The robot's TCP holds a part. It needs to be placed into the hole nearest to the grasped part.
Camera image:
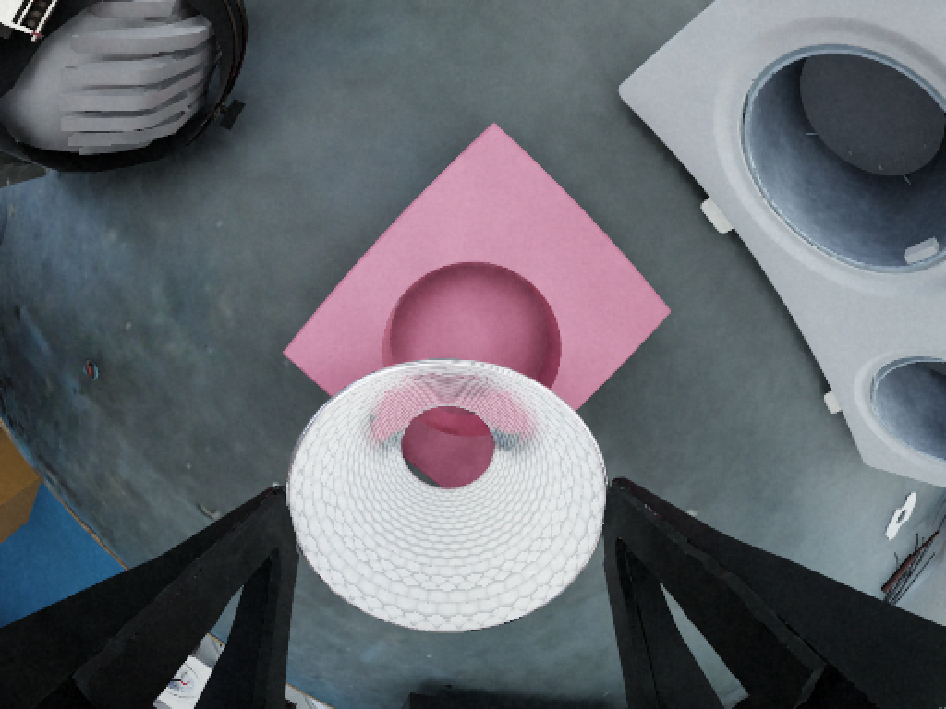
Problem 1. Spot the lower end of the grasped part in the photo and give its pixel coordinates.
(447, 448)
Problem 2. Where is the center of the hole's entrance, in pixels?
(472, 353)
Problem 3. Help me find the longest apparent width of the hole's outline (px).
179 px
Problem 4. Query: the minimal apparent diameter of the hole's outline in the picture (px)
173 px
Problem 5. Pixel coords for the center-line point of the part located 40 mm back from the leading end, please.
(447, 520)
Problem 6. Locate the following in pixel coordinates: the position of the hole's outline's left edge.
(382, 361)
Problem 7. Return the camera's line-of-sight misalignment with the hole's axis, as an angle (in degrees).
14°
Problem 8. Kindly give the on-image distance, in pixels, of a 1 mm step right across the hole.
3.4
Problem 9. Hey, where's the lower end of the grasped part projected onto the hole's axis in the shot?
(474, 357)
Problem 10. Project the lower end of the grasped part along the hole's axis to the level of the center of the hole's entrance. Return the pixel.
(447, 440)
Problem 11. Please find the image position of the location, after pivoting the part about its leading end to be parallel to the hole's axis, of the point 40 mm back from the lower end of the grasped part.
(448, 525)
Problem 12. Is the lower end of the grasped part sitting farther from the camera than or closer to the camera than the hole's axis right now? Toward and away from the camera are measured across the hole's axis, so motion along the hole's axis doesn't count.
Farther
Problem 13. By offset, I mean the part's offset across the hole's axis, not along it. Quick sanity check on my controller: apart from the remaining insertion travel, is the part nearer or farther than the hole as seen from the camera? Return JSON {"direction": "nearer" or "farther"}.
{"direction": "farther"}
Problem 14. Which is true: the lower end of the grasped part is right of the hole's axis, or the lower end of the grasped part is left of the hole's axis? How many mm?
Left, 10.1 mm
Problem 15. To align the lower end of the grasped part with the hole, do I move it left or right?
Right
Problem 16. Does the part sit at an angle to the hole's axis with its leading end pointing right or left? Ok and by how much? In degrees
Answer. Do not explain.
0°
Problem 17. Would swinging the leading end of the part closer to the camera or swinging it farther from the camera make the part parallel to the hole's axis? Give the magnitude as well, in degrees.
Closer, 2°
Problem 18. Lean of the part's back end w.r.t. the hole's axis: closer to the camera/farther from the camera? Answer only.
Closer
